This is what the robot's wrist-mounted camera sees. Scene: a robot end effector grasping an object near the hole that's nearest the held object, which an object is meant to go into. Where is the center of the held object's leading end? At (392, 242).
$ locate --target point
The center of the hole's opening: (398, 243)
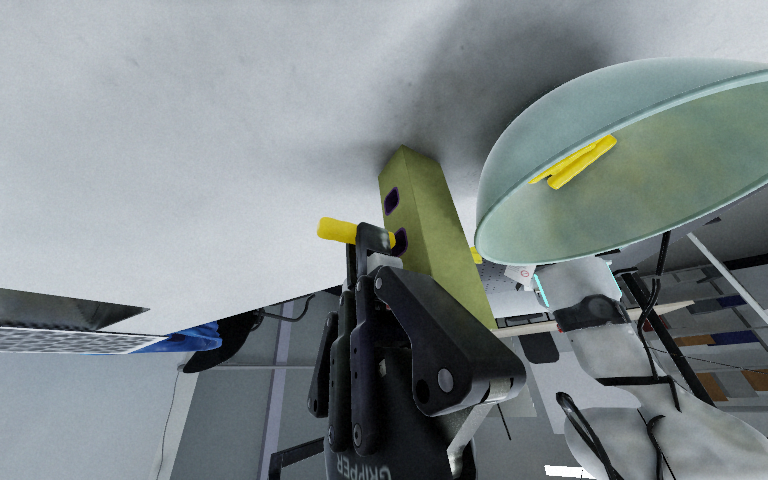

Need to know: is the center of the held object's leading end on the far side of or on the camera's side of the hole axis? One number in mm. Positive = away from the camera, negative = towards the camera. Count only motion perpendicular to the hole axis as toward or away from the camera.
-2.8
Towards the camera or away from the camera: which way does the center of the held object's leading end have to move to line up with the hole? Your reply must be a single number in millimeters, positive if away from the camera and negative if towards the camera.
2.8
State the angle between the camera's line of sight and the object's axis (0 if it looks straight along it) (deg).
58
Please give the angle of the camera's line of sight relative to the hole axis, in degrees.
57
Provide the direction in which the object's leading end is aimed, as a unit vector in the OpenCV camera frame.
[0.85, 0.19, 0.50]
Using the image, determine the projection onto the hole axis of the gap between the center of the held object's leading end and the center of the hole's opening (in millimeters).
6.9
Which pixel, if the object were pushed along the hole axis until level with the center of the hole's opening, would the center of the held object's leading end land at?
(400, 244)
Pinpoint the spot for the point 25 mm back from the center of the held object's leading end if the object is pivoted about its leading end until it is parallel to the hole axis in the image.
(360, 234)
